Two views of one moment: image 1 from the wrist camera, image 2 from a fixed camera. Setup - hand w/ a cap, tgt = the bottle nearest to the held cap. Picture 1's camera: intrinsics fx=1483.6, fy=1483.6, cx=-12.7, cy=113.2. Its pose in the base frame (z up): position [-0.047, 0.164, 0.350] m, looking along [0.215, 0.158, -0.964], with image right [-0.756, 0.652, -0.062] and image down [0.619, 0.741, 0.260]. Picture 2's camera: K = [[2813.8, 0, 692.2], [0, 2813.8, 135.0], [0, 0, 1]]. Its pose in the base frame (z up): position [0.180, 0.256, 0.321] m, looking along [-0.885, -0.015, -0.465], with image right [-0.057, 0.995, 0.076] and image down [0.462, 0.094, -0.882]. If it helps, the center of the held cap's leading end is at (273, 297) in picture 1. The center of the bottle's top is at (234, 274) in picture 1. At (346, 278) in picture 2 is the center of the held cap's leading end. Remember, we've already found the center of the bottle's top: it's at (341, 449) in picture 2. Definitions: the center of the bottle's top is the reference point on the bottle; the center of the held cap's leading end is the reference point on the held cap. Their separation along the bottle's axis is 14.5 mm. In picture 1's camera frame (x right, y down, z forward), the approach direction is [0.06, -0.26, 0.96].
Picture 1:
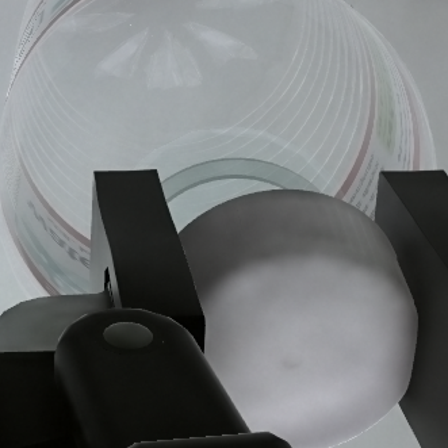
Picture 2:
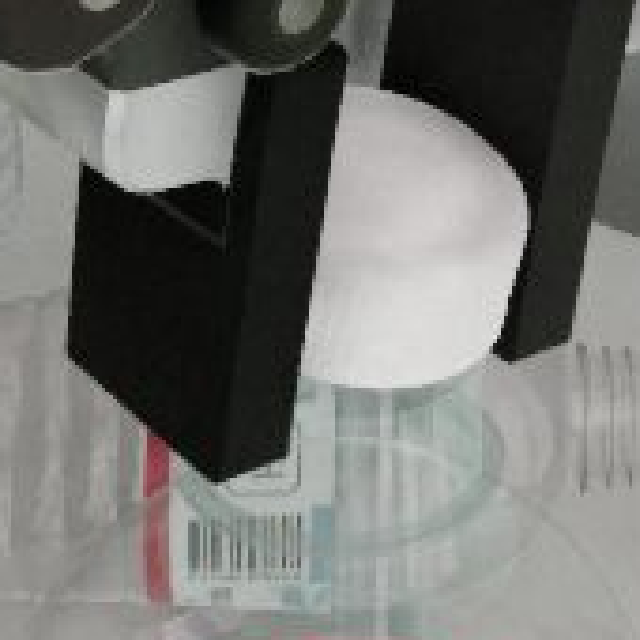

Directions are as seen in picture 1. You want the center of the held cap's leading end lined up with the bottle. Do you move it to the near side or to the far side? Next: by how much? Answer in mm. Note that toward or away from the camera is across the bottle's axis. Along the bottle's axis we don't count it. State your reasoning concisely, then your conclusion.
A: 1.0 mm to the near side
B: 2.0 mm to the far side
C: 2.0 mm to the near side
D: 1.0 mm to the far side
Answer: Picture 1: leading end at (273, 297), bottle at (234, 274)
Picture 2: leading end at (346, 278), bottle at (341, 449)
Let g be the gap along the axis, d the offset away from picture 1's camera, and s the offset to the right in picture 1
s ≈ 3.5 mm
In picture 1 it looks 3.4 mm out along the axis: 0.37 g + 0.93 d - 0.02 s = 3.4
In picture 2 it looks 14.3 mm out along the axis: 0.83 g - 0.3 d + 0.48 s = 14.3
Solving: g = 14.5 mm, d = -2.0 mm
=> B

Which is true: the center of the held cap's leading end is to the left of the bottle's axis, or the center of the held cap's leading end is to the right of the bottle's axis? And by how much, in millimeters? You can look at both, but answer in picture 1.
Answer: 3.5 mm right

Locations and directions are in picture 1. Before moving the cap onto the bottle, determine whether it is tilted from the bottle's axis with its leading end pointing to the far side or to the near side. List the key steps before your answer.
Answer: If it were straight, the cap would be seen about 23° from end-on
It's seen about 37° from end-on
Its tail end leans 37 - 23 = 14° to the far side, so its leading end points to the near side
=> Near side

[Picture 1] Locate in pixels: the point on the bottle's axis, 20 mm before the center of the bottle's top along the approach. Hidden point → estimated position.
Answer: (252, 343)

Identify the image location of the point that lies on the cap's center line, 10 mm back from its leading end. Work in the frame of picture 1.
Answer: (291, 353)

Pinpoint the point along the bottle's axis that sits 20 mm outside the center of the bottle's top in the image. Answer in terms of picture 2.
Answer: (345, 247)

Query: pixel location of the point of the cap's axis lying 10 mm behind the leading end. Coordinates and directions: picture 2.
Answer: (372, 186)

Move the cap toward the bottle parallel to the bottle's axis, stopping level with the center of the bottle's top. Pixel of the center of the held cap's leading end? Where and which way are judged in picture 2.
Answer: (342, 422)

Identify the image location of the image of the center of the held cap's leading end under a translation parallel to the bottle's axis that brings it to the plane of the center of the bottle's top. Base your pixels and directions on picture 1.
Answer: (258, 250)

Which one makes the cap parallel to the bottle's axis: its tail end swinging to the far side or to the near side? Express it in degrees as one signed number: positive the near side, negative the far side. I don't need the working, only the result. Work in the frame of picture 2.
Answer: -8

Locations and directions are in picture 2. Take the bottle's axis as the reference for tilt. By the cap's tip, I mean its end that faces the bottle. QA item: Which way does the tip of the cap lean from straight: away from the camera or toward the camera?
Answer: The tip leans 8° away from the camera.
